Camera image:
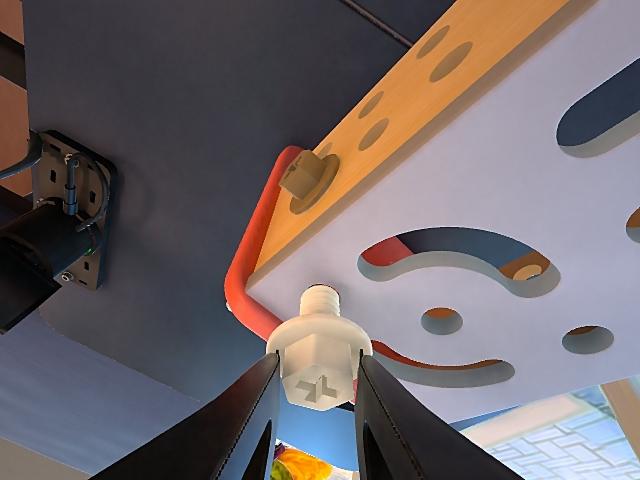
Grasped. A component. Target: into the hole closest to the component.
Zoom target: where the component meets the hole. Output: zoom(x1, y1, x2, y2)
zoom(210, 210, 450, 450)
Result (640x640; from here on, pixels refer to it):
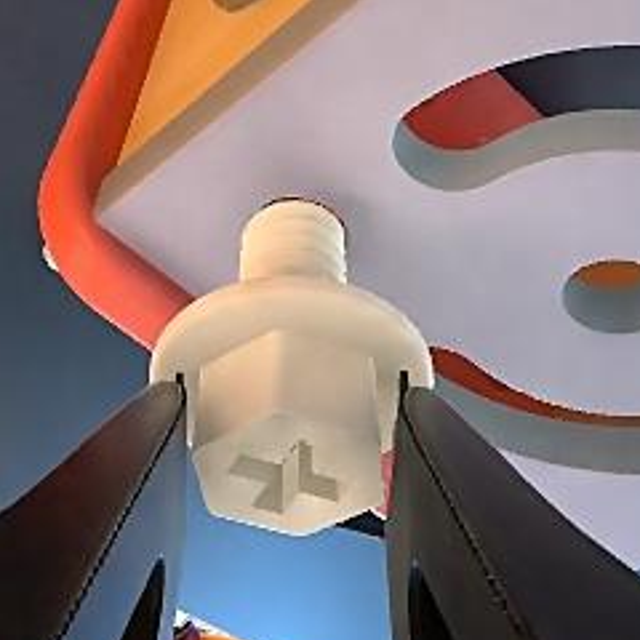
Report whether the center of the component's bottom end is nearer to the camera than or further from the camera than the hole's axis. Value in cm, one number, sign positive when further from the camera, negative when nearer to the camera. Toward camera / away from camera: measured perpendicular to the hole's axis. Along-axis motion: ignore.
-0.70
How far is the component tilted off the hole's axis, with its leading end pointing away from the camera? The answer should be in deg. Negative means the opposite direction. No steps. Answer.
+4.8
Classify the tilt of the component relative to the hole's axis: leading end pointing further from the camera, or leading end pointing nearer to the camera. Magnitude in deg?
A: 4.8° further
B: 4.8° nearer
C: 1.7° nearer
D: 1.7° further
A
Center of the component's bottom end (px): (296,228)
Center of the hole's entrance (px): (300,236)
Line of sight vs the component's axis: 42.3°
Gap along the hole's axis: 0.55 cm
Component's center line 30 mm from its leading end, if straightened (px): (244,413)
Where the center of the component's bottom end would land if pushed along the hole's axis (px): (303,202)
